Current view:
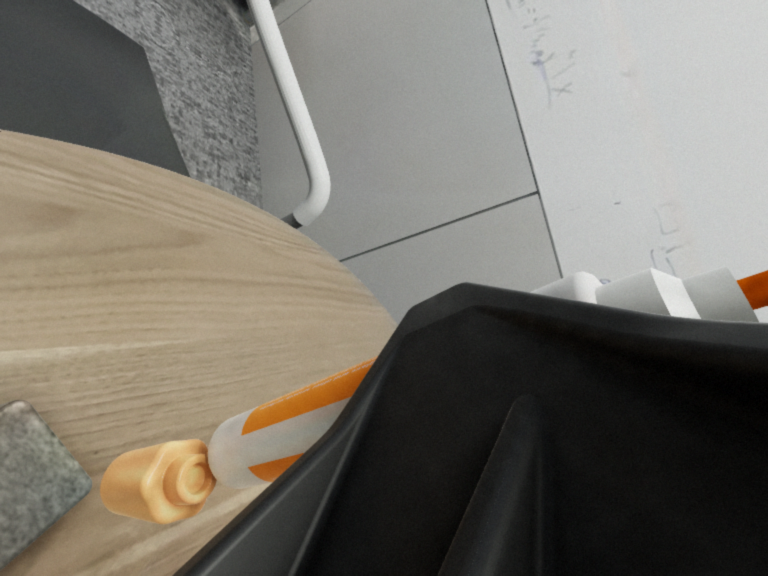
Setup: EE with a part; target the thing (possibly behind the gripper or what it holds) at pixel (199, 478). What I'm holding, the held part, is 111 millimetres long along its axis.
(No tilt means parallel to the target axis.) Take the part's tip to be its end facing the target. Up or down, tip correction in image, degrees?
Up 5°

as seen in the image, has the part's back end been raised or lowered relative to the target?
it's been raised.

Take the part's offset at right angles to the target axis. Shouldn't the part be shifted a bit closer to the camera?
Yes

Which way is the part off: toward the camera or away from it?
Away from the camera, 8.8 mm.

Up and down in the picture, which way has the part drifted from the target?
Up

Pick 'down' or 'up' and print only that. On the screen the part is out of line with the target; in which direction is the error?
up

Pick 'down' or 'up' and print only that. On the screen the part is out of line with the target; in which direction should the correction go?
down

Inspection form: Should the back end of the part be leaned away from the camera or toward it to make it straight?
The back end should be leaned 12° away from the camera.

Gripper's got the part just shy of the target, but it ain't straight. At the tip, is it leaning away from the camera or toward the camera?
Away

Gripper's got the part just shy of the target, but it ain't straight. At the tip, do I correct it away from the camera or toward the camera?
Toward
